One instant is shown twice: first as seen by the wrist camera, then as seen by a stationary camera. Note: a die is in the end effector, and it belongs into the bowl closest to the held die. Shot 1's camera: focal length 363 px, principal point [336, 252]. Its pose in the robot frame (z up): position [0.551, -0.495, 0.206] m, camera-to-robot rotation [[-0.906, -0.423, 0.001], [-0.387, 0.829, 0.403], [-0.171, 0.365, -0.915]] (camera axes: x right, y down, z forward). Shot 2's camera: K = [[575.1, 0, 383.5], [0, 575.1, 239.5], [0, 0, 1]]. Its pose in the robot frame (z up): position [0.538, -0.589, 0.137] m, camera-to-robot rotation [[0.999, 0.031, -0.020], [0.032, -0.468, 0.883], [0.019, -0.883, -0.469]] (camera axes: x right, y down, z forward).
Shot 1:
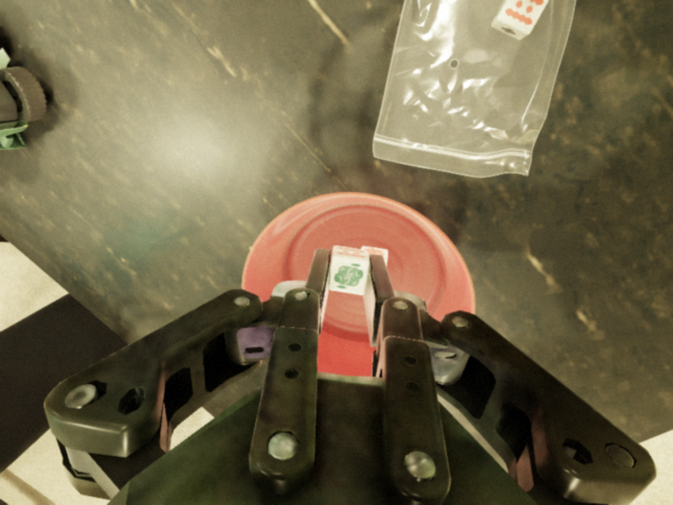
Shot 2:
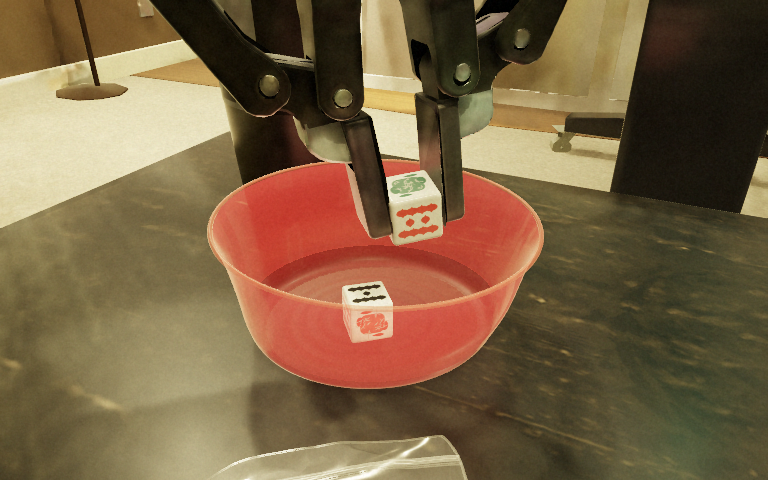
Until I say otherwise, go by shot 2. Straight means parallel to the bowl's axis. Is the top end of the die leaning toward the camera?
Yes

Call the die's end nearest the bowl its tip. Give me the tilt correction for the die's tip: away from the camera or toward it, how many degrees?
Toward the camera, 8.7°

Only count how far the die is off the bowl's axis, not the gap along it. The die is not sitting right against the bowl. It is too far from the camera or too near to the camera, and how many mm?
Too near to the camera, by 25.9 mm.

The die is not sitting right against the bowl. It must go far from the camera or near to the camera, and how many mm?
Far from the camera, by 25.9 mm.

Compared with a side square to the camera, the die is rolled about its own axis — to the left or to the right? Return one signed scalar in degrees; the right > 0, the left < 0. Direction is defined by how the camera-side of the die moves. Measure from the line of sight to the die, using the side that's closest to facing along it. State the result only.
14.7

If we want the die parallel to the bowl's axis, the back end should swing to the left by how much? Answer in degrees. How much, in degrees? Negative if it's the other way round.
-5.7

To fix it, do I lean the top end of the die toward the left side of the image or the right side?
Right side
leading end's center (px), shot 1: [348, 263]
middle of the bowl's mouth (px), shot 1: [351, 309]
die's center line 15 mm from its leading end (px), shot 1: [348, 274]
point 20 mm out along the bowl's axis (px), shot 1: [345, 331]
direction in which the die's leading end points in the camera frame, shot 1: [0.02, -0.28, 0.96]
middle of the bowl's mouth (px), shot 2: [376, 214]
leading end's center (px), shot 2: [411, 228]
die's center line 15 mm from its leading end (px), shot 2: [408, 188]
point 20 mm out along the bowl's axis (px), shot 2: [377, 163]
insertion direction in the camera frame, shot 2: [-0.02, 0.88, 0.47]
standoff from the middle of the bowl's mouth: 7.8 mm
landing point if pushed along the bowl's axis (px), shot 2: [410, 250]
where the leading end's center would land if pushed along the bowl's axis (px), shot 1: [350, 257]
